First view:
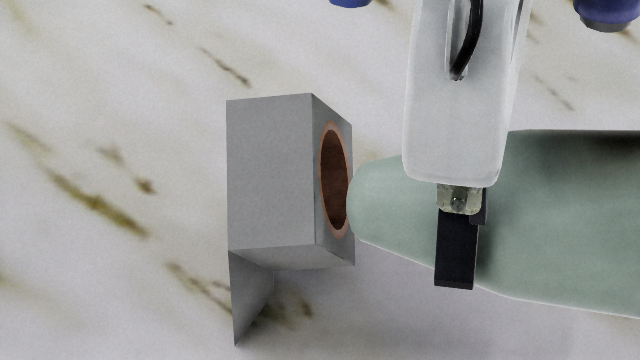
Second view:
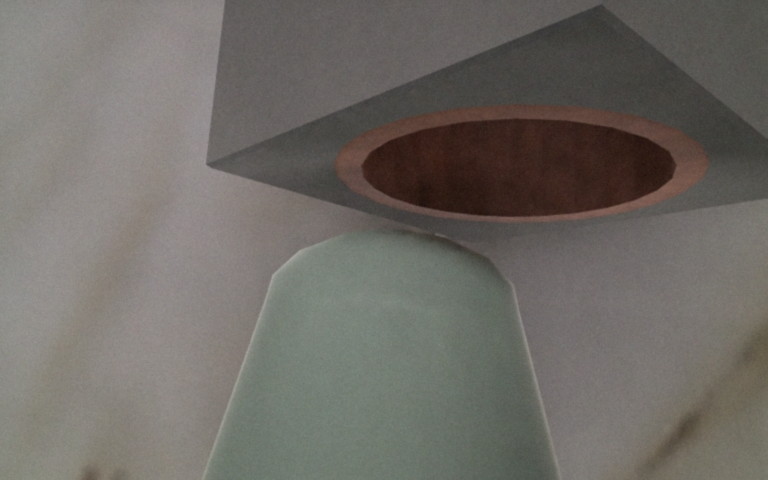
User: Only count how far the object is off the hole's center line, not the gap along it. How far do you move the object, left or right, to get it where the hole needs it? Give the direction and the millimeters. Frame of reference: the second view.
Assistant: 16.4 mm right
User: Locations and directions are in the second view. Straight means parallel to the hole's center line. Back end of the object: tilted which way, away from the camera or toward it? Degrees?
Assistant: Away from the camera, 10°
